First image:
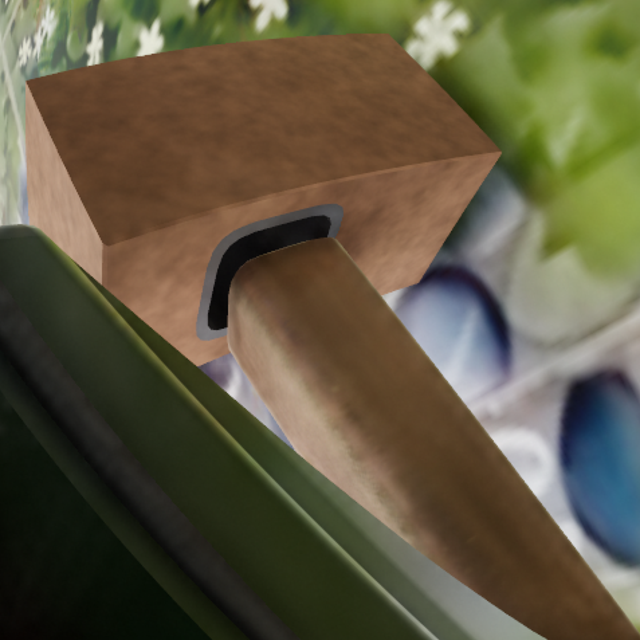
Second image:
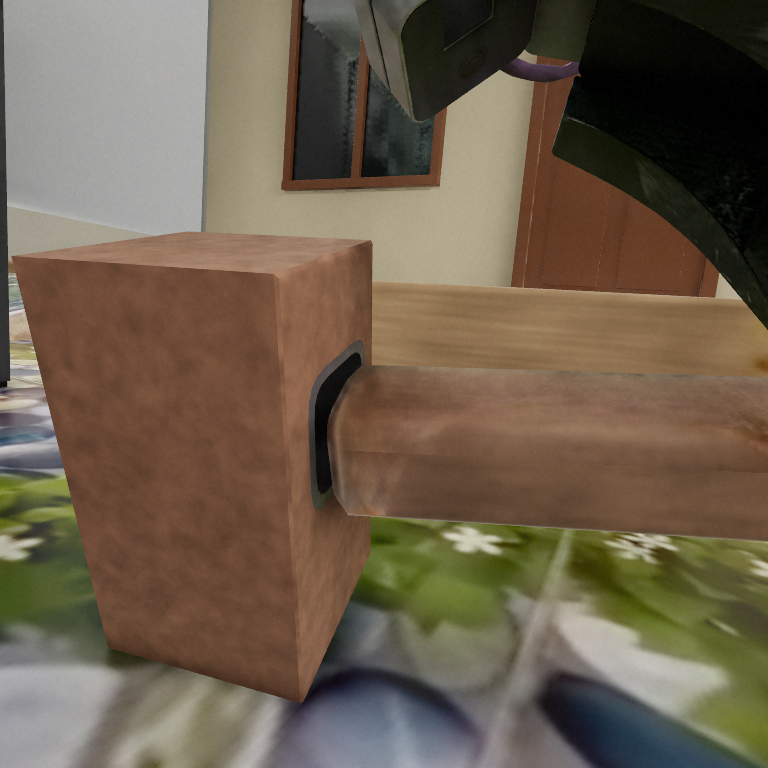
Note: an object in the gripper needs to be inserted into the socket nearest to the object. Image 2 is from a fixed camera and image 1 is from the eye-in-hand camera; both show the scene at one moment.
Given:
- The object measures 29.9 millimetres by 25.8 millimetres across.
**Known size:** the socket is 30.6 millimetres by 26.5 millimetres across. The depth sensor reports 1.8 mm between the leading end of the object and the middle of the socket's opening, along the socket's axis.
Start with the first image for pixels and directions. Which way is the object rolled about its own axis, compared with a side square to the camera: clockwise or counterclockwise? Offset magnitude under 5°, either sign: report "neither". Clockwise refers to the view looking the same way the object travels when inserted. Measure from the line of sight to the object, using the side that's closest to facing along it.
clockwise
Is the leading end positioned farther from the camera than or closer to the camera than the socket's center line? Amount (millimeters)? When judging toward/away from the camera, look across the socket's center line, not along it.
farther, 4.2 mm
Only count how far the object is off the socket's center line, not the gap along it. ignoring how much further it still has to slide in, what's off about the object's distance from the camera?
it's too far
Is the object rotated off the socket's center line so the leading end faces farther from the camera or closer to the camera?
farther
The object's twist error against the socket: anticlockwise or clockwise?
The twist error is anticlockwise.
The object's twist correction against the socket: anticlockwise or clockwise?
The twist correction is clockwise.
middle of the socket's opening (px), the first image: (267, 274)
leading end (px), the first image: (275, 288)
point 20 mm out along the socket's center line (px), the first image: (315, 344)
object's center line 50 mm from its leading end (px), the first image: (402, 469)
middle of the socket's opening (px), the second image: (341, 419)
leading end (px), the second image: (343, 435)
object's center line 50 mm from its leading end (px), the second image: (578, 444)
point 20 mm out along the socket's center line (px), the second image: (427, 431)
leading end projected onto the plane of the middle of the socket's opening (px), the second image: (336, 434)
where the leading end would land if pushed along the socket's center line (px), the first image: (271, 282)
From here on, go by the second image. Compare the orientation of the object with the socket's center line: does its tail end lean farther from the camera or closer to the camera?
farther
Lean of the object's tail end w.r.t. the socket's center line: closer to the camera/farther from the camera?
farther
